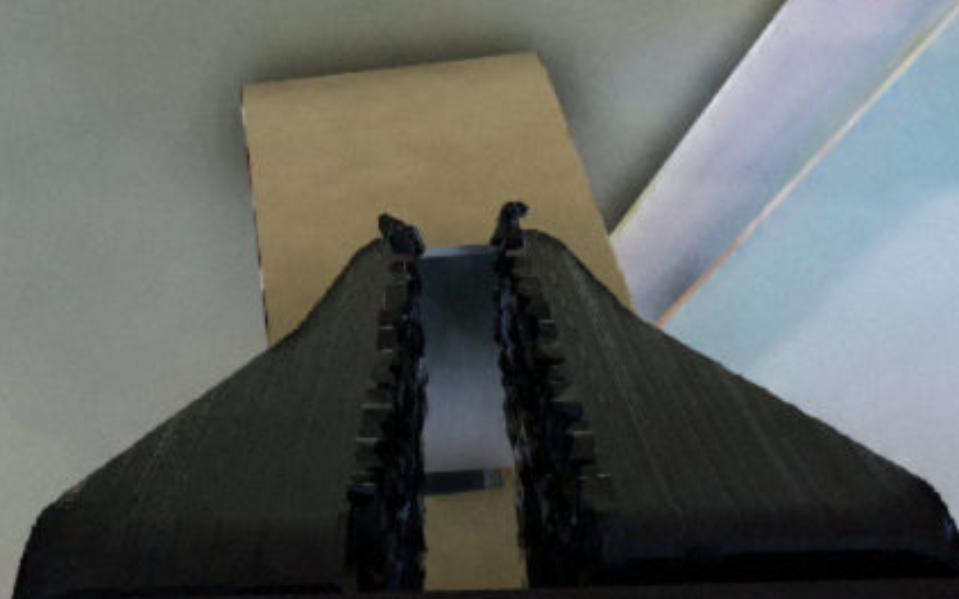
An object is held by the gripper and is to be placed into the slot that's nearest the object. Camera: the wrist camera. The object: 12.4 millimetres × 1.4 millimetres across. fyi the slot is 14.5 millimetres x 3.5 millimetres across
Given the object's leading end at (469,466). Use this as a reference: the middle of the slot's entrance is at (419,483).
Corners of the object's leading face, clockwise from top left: (410,465), (527,456), (528,467), (410,475)
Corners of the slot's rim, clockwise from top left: (350,480), (484,464), (489,486), (353,502)
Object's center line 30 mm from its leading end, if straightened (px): (457,235)
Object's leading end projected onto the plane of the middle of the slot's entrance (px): (470,482)

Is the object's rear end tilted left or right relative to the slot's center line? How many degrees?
0°

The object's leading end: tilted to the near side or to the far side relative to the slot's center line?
Far side

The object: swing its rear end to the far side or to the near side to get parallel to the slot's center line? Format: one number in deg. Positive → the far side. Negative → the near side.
7

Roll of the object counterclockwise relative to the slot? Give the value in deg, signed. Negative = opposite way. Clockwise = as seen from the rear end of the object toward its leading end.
-4
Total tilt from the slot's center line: 7°
